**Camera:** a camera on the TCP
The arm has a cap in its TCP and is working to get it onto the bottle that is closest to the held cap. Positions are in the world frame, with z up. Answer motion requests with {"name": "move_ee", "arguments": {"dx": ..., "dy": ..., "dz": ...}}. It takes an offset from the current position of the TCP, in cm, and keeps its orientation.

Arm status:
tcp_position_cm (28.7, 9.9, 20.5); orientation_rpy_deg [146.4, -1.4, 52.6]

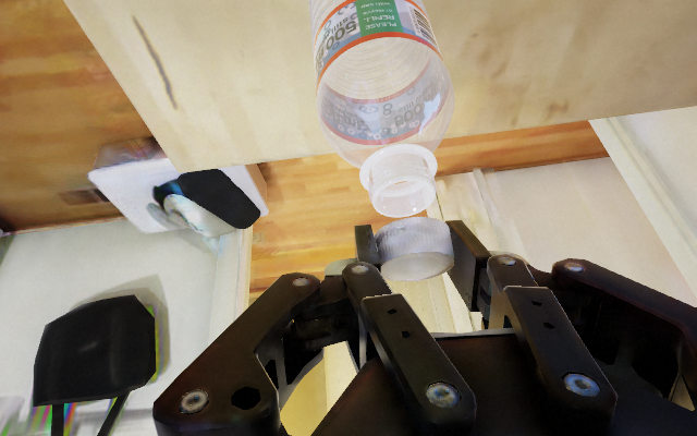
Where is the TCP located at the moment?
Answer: (28.7, 9.9, 20.5)
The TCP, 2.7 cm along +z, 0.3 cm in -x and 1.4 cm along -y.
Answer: {"name": "move_ee", "arguments": {"dx": -0.3, "dy": -1.4, "dz": 2.7}}
